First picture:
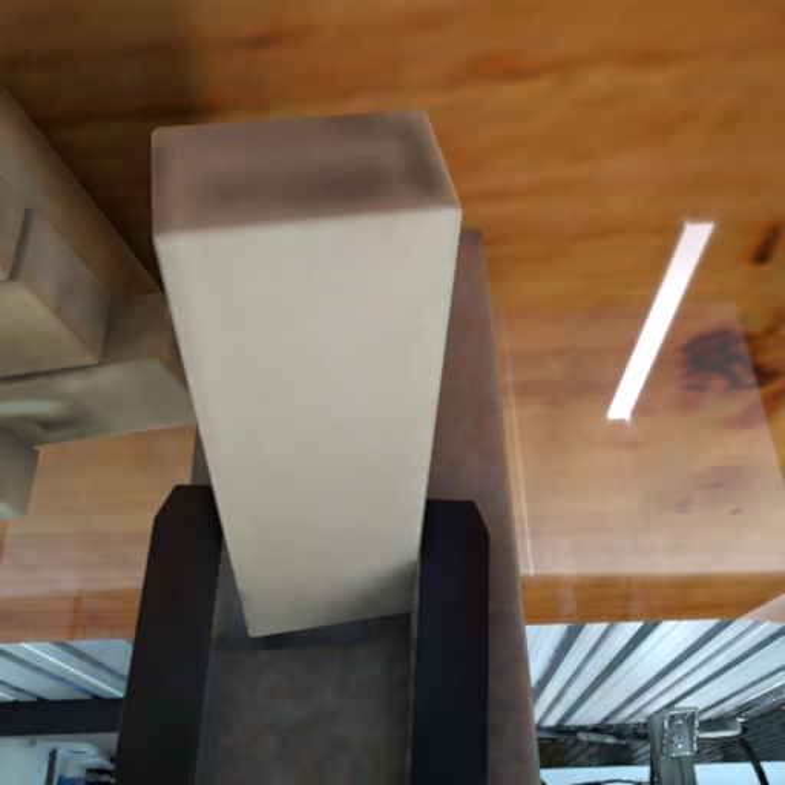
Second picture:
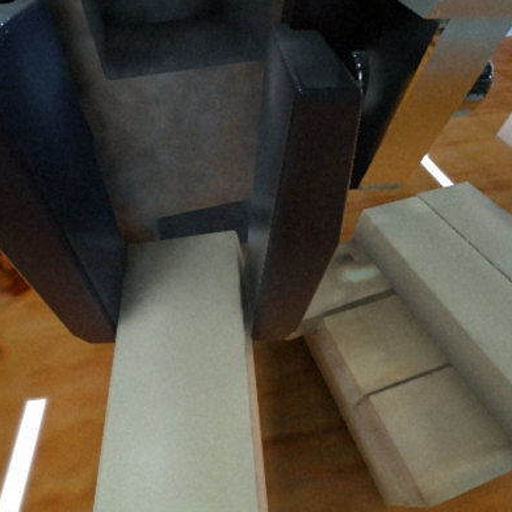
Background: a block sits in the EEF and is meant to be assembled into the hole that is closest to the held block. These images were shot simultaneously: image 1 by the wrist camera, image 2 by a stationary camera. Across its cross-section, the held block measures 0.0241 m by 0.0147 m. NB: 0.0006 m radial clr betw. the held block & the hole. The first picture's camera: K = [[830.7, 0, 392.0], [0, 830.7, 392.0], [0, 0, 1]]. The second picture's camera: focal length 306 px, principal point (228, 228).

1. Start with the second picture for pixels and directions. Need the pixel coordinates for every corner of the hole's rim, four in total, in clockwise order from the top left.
(149, 219), (258, 196), (256, 240), (163, 262)
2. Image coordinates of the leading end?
(189, 251)
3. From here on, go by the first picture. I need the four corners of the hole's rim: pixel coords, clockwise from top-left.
(223, 553), (375, 540), (377, 642), (216, 653)
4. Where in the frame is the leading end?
(324, 580)
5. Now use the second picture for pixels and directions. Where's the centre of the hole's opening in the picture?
(208, 231)
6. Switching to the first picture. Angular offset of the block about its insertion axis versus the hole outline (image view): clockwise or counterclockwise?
counterclockwise
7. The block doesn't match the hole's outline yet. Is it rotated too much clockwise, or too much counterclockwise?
It's rotated too much counterclockwise.
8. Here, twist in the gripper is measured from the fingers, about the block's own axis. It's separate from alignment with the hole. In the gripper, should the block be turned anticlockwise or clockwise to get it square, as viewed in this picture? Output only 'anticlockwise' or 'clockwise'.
clockwise
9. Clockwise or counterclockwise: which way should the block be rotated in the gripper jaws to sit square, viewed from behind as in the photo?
Clockwise
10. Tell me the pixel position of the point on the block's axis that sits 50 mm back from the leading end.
(312, 365)
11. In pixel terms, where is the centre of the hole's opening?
(296, 596)
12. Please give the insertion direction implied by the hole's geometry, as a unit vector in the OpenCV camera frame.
[0.18, 0.48, 0.86]
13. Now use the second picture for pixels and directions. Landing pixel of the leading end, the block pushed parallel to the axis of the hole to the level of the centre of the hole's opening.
(186, 238)
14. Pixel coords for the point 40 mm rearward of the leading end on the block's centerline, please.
(187, 465)
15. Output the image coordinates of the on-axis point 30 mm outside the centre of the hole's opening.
(246, 349)
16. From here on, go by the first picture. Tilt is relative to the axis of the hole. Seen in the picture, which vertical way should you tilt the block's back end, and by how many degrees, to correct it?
Down, 10°
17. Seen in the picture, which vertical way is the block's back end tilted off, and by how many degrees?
Up, 10°
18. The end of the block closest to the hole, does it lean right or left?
It leans left.
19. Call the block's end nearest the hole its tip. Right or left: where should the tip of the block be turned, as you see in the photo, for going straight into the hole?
right
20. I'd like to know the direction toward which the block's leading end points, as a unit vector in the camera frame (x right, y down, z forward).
[-0.04, 0.63, 0.78]
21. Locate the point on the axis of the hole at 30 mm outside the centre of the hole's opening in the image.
(231, 533)
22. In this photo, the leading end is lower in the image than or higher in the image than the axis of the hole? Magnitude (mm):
Higher, 1.0 mm
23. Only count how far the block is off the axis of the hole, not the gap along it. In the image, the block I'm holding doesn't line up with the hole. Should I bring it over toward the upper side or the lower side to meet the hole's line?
lower
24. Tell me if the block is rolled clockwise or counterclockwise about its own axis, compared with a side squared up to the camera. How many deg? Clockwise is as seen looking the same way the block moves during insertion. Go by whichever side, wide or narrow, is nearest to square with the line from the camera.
Counterclockwise, 5 degrees
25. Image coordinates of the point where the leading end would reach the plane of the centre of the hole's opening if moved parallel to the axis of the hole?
(331, 588)
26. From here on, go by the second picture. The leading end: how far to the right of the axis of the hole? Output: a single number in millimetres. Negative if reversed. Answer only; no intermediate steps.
-5.7
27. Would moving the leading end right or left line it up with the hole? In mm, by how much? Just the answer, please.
Right, 5.7 mm
